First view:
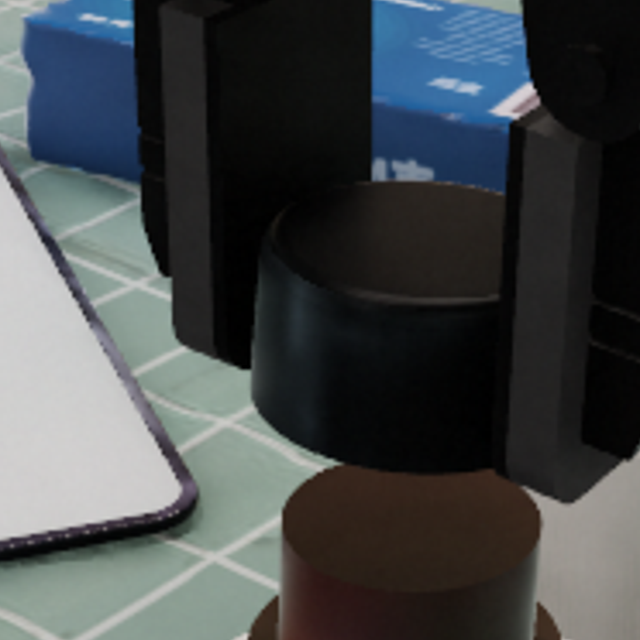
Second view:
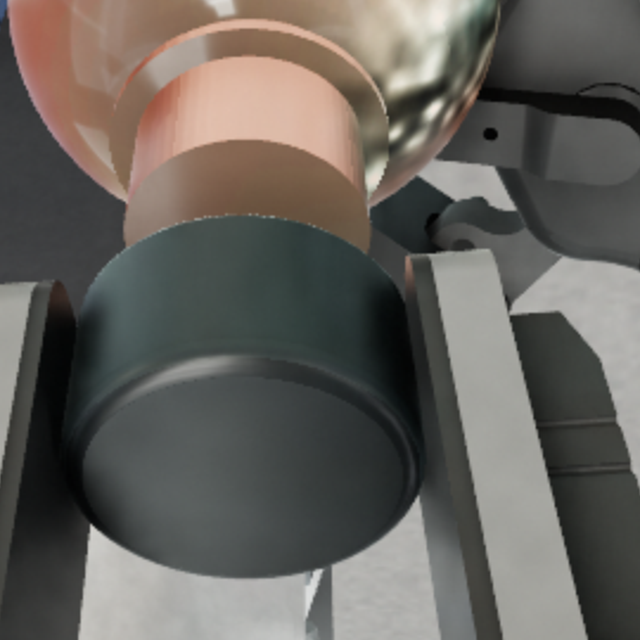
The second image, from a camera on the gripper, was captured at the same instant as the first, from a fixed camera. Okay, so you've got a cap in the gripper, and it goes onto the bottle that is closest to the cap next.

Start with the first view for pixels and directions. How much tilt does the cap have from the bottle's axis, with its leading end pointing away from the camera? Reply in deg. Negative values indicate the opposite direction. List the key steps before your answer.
If it were straight, the cap would be seen about 61° from end-on
It's seen about 62° from end-on
Its tail end leans 62 - 61 = 1° further from the camera, so its leading end points nearer to the camera
So: -1
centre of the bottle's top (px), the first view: (412, 518)
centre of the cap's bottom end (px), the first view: (415, 395)
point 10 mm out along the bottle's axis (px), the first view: (417, 429)
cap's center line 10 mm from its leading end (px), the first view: (423, 300)
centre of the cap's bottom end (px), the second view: (243, 341)
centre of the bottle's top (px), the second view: (246, 237)
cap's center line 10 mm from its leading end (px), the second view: (242, 424)
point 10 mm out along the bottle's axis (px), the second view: (245, 309)
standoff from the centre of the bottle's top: 13.8 mm
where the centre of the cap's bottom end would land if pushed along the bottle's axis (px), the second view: (245, 240)
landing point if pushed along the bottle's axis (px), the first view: (409, 519)
